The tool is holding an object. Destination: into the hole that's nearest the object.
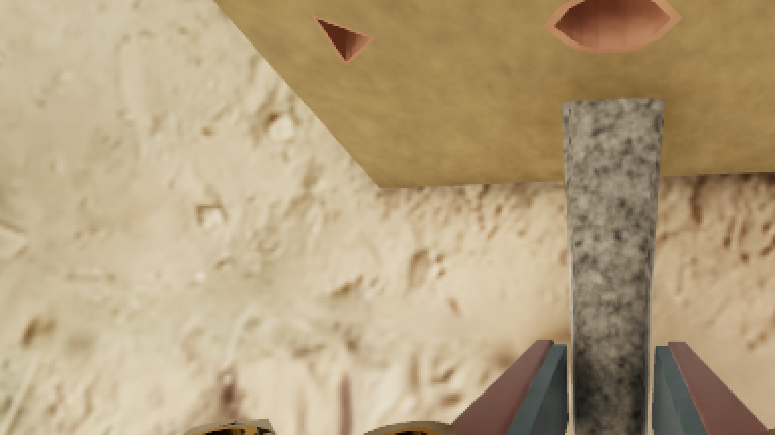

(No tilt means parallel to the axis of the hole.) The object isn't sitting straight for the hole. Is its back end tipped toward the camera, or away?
Away

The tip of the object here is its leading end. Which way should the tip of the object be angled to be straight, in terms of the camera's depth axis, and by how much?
Away from the camera, 9°

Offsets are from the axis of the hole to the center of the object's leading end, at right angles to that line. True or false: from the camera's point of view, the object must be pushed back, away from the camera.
False

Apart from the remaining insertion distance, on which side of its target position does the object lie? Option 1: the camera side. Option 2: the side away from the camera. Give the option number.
2
